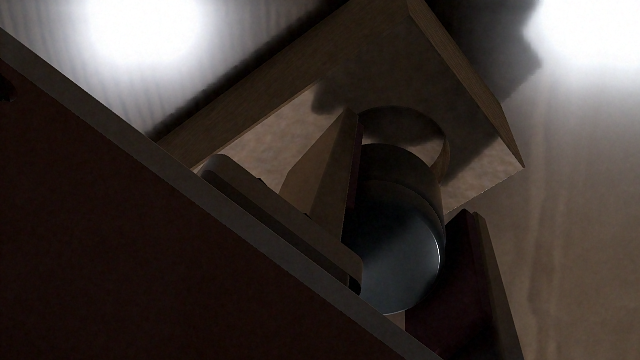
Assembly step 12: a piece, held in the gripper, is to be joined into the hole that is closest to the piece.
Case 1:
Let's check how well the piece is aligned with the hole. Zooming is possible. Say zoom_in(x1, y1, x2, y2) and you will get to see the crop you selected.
zoom_in(230, 40, 540, 350)
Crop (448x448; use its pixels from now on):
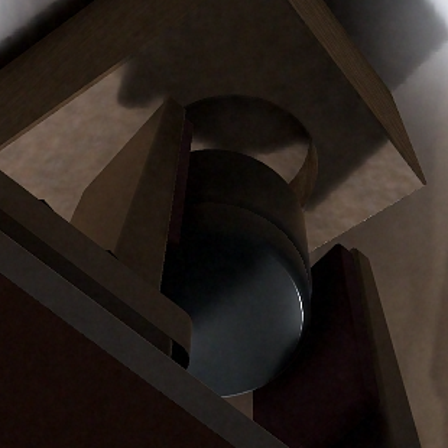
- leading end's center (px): (212, 234)
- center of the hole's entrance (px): (228, 172)
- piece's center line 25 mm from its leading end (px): (207, 311)
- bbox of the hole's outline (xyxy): [140, 94, 317, 243]
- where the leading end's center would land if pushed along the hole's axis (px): (206, 172)
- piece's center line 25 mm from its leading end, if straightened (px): (221, 334)
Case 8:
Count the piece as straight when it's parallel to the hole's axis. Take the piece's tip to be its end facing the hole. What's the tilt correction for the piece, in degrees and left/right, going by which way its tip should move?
4° left
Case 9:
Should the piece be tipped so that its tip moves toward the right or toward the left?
Its tip should move toward the left.
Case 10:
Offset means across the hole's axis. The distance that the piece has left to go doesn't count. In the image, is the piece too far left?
Yes
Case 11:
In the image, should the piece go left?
No
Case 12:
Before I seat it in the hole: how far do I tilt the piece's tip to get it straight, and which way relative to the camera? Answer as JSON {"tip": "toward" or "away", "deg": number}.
{"tip": "toward", "deg": 10}
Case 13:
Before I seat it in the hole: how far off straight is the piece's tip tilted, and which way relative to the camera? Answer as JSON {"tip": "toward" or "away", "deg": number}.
{"tip": "away", "deg": 10}
